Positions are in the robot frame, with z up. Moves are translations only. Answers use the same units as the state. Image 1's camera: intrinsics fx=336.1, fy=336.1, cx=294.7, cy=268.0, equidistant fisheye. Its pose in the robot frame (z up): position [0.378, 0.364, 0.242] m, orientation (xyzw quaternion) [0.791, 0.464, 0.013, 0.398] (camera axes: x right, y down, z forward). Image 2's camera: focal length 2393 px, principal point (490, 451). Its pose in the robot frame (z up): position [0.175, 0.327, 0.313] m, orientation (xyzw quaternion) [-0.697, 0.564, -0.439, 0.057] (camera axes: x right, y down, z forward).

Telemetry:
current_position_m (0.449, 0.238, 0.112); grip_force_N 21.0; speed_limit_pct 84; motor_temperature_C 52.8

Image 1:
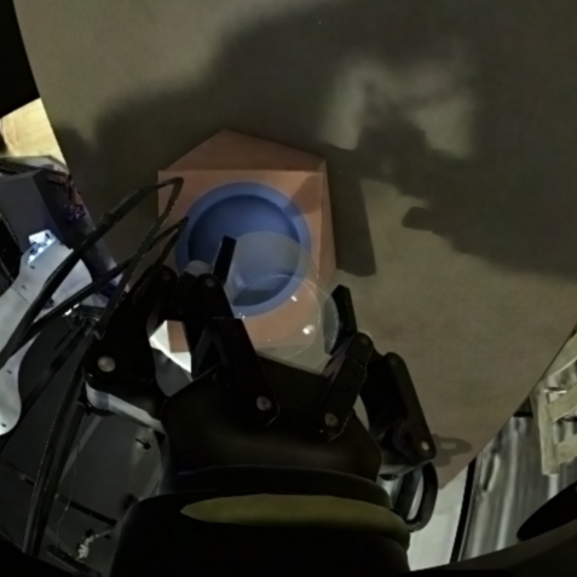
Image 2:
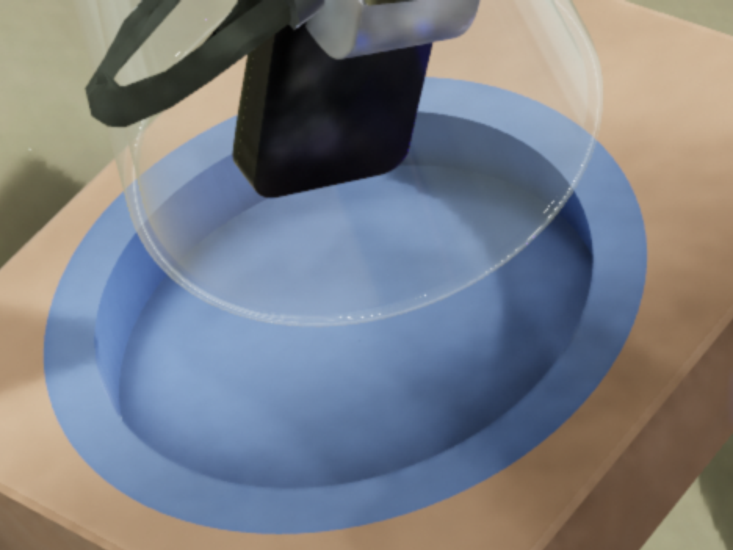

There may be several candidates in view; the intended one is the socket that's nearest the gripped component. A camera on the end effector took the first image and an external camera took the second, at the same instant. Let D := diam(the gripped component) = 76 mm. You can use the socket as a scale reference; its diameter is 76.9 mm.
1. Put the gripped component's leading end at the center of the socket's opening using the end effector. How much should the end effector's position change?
(-0.025, -0.003, -0.010)
